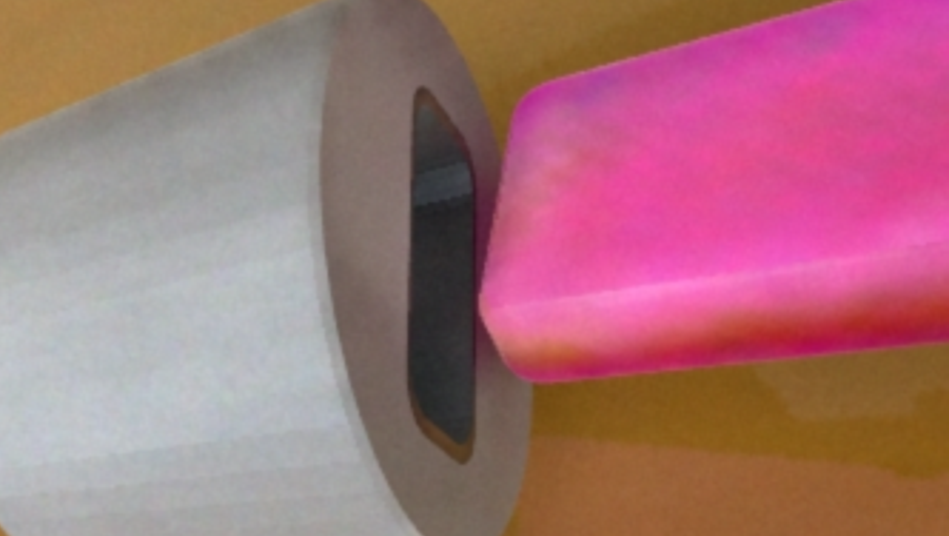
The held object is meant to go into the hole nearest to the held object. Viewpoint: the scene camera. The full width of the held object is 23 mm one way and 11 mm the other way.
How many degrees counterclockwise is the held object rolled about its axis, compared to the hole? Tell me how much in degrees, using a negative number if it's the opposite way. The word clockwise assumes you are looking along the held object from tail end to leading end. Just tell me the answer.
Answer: -15
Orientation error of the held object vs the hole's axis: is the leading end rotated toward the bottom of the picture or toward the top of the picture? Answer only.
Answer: Up
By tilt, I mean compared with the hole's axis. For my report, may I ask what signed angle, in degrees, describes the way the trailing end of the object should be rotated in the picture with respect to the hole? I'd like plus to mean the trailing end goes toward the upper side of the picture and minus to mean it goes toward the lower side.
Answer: +2°
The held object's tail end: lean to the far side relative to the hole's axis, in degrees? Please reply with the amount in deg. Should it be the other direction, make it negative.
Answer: -1
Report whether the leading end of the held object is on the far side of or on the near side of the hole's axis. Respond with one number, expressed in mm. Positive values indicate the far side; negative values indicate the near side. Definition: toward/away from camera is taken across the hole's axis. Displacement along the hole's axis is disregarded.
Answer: 9.0
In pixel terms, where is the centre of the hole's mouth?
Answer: [444, 275]
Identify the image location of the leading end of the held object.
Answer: [506, 237]
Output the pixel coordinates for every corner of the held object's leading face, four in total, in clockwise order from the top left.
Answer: [506, 83], [542, 173], [507, 395], [464, 313]
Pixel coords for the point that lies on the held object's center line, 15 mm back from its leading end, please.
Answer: [761, 189]
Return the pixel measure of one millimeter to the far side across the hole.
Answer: 4.6
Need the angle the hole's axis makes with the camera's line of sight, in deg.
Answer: 73
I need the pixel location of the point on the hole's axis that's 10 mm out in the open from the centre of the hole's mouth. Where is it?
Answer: [609, 239]
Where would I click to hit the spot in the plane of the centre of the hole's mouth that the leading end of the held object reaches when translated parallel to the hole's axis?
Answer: [478, 244]
